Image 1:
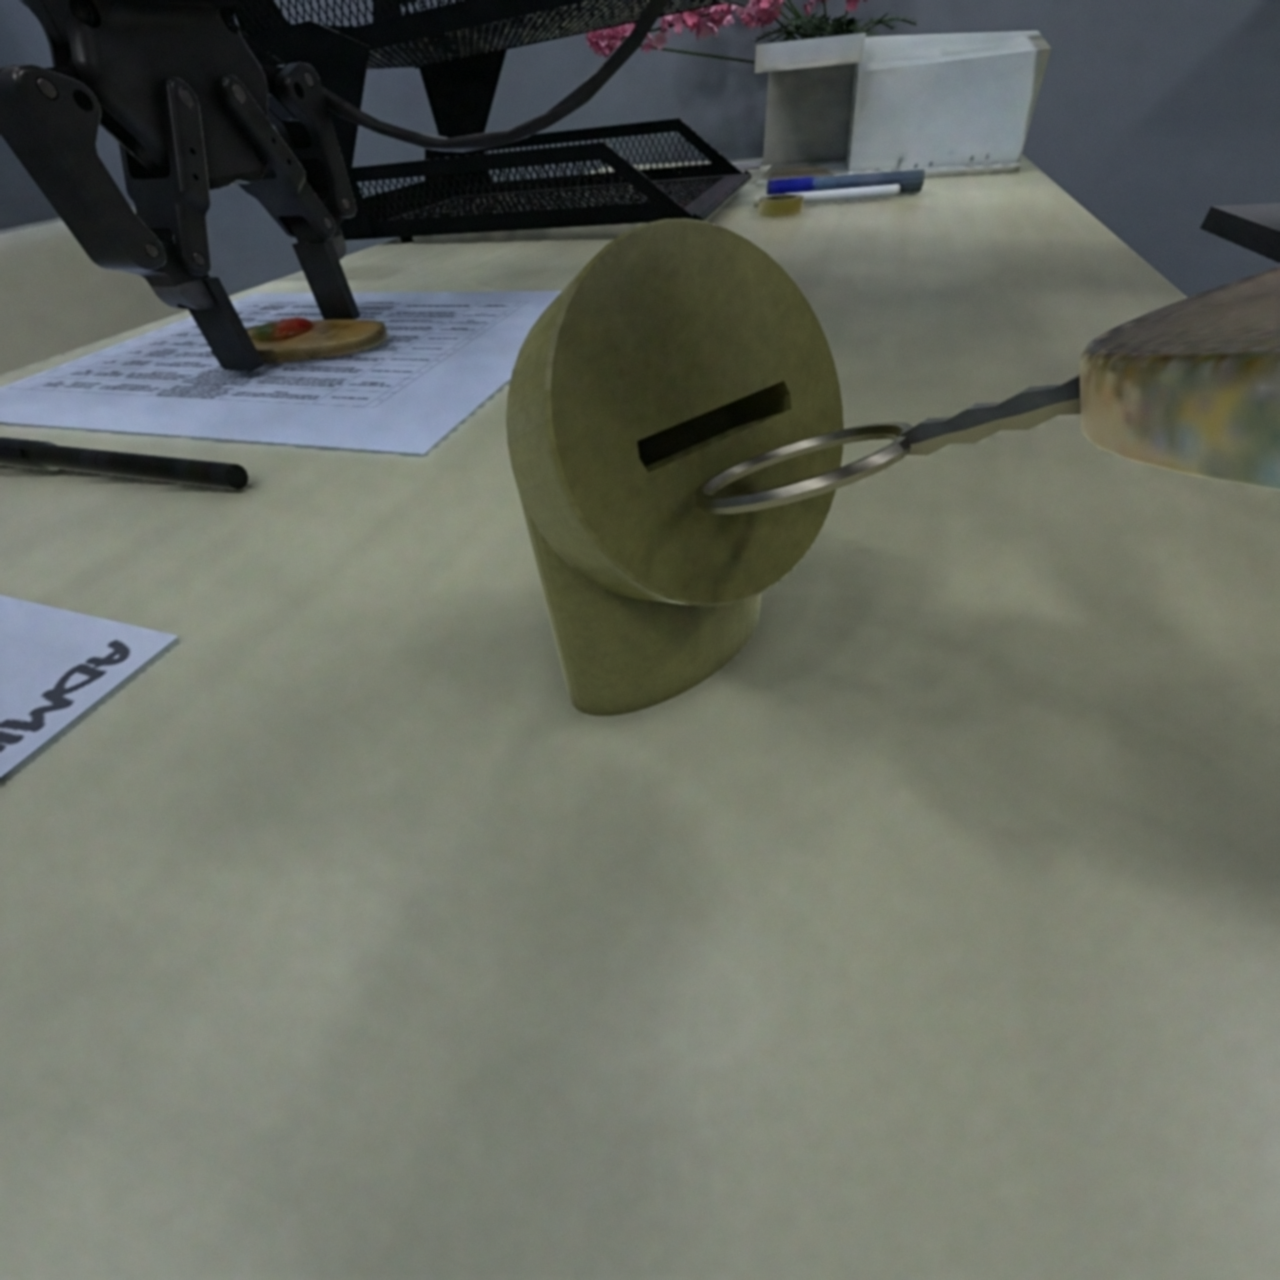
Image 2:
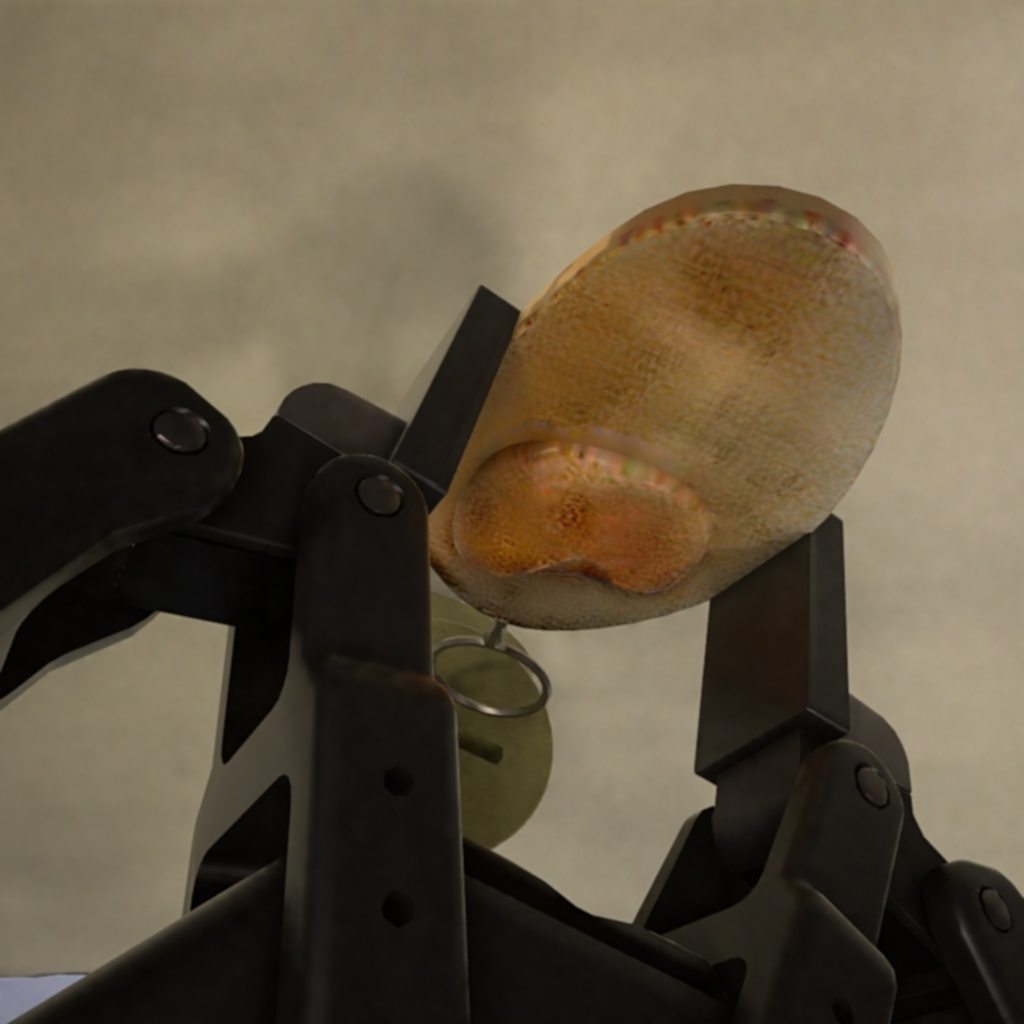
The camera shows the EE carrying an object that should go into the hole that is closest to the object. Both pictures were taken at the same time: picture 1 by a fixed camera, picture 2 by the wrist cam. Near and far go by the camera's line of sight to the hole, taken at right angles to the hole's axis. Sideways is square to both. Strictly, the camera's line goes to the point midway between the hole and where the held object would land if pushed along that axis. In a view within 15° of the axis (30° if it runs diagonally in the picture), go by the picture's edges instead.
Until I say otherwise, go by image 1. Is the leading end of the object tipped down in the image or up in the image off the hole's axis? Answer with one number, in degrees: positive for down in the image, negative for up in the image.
-3.7
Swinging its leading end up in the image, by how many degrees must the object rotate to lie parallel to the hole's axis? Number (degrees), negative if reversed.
-3.7
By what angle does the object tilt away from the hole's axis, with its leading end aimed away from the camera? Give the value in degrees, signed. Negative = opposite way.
1.6
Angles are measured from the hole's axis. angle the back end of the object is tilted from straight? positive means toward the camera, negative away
+1.6°
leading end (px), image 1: (729, 473)
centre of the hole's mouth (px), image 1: (720, 423)
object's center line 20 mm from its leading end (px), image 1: (845, 461)
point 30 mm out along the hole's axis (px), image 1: (921, 355)
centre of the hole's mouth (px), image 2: (441, 729)
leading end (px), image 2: (463, 703)
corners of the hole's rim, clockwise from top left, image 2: (382, 691), (505, 748), (499, 766), (375, 709)
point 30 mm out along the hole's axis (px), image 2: (493, 673)
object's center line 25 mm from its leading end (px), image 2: (513, 652)
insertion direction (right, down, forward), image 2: [-0.37, 0.51, 0.77]
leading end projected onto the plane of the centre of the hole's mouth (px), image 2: (460, 706)
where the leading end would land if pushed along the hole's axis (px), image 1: (722, 474)
